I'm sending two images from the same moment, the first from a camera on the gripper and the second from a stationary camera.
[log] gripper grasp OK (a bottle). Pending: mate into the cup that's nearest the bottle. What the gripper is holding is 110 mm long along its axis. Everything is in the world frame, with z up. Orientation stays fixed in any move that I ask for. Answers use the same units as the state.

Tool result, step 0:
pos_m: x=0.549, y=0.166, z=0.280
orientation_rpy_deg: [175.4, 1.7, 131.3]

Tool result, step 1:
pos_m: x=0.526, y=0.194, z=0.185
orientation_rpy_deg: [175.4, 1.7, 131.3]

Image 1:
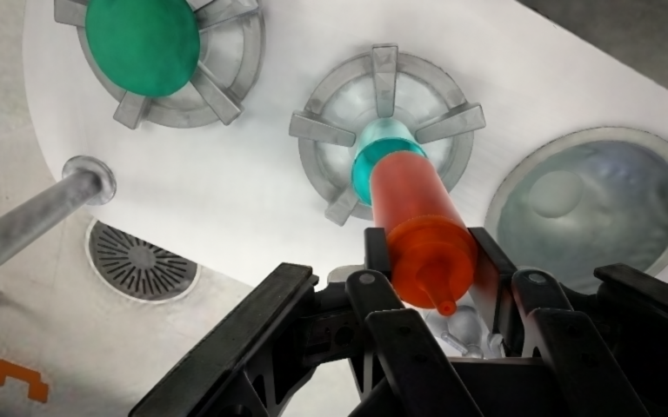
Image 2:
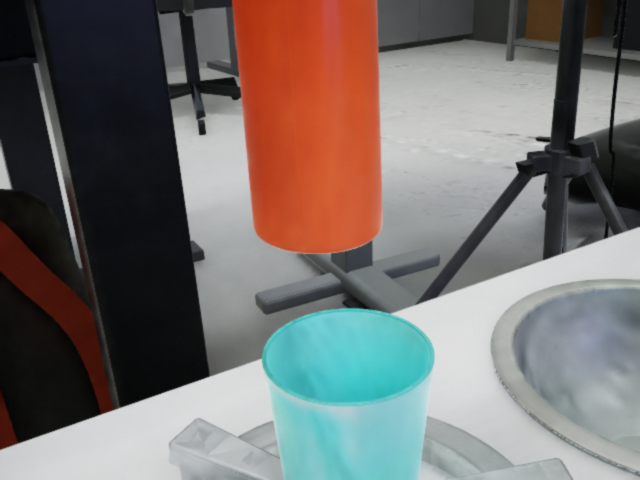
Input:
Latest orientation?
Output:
[175.4, 1.7, 131.3]
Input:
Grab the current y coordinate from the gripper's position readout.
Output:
0.194
